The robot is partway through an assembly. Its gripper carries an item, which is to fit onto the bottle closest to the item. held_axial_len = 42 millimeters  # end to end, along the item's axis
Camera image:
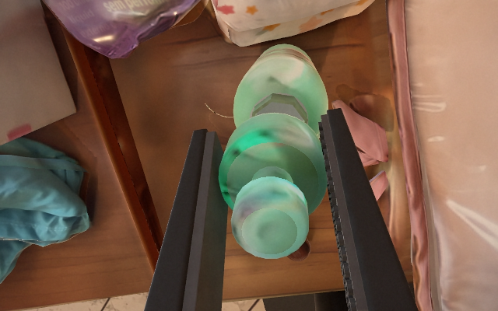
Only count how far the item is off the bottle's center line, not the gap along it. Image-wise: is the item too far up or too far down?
Too far up
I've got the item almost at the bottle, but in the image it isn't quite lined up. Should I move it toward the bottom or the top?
bottom
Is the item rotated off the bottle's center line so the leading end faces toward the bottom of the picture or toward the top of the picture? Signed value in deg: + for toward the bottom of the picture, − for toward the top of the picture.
-5
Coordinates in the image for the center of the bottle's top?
[278, 127]
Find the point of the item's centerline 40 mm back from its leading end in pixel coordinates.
[269, 227]
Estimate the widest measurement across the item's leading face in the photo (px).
98 px
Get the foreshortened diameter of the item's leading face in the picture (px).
88 px
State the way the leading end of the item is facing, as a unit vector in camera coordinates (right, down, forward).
[0.08, -0.42, 0.91]
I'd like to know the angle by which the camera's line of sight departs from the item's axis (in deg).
25 degrees
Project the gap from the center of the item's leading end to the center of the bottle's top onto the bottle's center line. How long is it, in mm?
53.3 mm
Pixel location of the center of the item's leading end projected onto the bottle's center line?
[272, 167]
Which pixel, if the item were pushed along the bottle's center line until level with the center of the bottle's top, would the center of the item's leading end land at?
[278, 120]
